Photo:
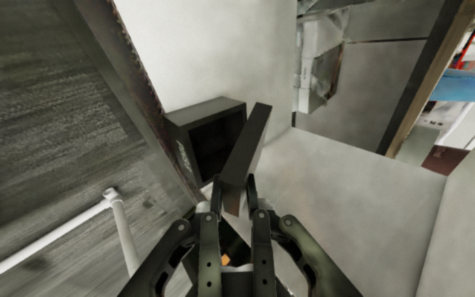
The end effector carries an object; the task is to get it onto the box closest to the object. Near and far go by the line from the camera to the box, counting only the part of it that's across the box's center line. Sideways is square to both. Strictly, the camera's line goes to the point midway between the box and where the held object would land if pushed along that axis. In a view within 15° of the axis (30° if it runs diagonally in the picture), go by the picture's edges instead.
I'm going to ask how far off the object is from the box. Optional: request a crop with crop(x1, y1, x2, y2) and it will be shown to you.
crop(130, 57, 370, 297)
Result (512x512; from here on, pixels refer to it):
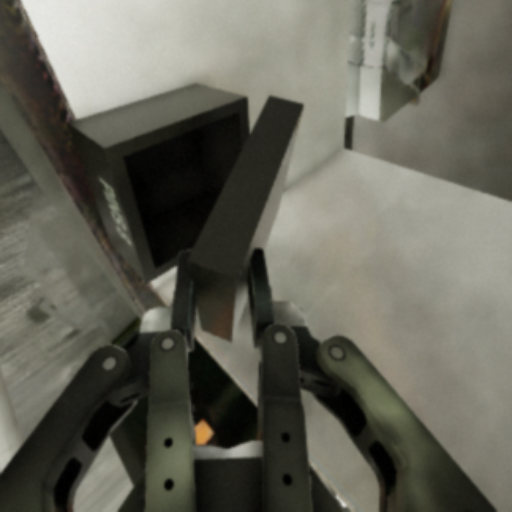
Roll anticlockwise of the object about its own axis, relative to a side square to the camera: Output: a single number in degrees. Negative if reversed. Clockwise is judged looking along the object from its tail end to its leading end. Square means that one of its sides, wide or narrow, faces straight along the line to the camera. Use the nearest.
-29
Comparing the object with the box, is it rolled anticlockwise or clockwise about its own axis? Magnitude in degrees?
15° anticlockwise
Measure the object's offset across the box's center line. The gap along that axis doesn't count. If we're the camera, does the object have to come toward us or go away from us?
away from us
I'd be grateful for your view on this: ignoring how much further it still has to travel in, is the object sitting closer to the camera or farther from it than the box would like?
closer
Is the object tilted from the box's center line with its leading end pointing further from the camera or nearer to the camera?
Nearer
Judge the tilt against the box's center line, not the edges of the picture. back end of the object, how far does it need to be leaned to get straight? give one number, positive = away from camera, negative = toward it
-29°
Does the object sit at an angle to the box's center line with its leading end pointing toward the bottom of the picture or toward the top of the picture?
Down
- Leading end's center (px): (233, 221)
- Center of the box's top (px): (196, 191)
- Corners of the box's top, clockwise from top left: (103, 148), (248, 95), (254, 218), (146, 285)
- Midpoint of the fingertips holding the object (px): (221, 262)
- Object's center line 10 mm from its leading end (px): (249, 227)
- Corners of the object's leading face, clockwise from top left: (269, 94), (255, 202), (201, 330), (186, 260)
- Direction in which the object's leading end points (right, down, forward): [-0.93, -0.30, 0.20]
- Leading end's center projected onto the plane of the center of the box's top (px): (187, 191)
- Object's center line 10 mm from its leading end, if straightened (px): (245, 229)
